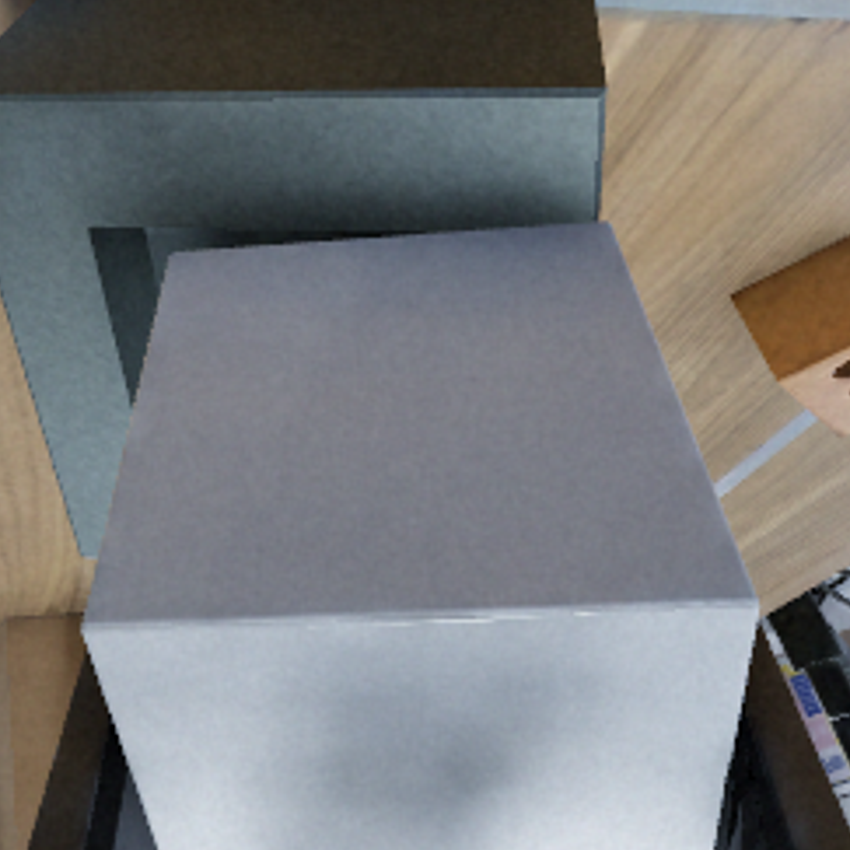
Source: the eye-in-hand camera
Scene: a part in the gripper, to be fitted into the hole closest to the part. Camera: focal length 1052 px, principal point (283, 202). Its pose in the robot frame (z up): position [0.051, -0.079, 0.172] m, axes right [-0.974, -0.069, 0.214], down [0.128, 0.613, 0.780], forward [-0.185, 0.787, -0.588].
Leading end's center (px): (398, 398)
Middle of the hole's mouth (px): (302, 388)
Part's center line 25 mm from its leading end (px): (406, 518)
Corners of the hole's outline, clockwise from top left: (87, 226), (495, 234), (496, 533), (155, 506)
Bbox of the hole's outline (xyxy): [87, 226, 496, 533]
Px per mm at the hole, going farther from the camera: 4.2
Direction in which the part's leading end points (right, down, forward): [0.05, -0.54, 0.84]
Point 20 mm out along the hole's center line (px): (280, 473)
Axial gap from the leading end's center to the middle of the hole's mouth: 5.5 mm
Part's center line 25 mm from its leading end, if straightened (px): (380, 516)
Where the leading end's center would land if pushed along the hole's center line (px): (401, 376)

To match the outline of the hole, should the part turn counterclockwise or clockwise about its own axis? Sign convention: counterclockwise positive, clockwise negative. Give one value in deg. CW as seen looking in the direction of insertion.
-1

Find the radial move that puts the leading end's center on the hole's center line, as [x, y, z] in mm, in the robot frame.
[15.5, 7.6, -4.6]

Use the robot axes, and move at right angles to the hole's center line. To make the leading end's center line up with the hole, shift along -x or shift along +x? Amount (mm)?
15.5 mm +x

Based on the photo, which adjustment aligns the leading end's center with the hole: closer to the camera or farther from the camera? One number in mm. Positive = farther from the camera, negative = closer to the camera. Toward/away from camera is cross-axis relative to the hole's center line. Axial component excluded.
7.7

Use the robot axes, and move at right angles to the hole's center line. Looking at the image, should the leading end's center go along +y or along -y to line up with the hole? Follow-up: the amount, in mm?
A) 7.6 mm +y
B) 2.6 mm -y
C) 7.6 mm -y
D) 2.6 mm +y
A

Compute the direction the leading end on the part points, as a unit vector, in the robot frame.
[-0.27, 0.33, -0.90]

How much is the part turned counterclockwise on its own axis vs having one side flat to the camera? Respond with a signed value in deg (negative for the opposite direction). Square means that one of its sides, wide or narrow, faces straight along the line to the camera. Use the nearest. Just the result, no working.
1

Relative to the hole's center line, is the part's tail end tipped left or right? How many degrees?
8 degrees right

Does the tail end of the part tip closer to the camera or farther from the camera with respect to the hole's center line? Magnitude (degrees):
1 degree closer
